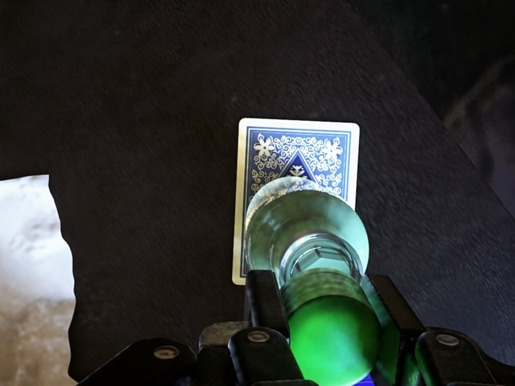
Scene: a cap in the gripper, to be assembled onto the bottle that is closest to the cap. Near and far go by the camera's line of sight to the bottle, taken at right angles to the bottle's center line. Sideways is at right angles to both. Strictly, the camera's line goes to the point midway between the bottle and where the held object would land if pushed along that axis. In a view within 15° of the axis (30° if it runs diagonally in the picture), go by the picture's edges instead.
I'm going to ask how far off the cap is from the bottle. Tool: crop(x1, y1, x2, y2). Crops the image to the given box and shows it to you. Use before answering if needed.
crop(240, 200, 410, 370)
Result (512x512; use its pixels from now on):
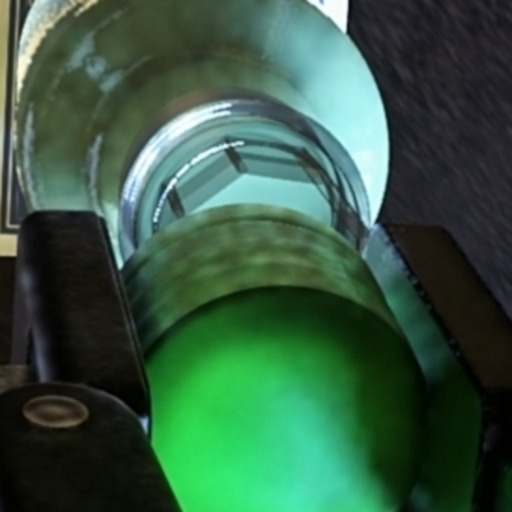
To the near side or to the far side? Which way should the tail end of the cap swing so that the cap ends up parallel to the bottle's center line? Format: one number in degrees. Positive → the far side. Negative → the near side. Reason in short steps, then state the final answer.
If it were straight, the cap would be seen about 16° from end-on
It's seen about 27° from end-on
Its tail end leans 27 - 16 = 11° to the far side, so its leading end points to the near side
Answer: -11
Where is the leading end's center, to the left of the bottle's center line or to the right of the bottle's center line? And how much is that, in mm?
4.9 mm left
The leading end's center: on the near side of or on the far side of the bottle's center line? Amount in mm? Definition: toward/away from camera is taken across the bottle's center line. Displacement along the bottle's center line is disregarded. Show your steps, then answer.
Leading end at [241, 338], bottle at [267, 266]
Gap along the axis ≈ 8.3 mm
Pushed straight on, it lands at [231, 314]
Its miss has a component of 27.9 px to the far side
Scale that way ≈ 10.67 px/mm
Offset = 27.9 / 10.67 = 2.6 mm
Answer: 2.6 mm to the far side
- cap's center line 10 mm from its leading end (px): [259, 390]
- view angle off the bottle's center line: 15 degrees
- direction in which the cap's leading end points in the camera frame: [-0.05, -0.25, 0.97]
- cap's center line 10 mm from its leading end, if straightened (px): [254, 370]
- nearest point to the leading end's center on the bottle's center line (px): [278, 287]
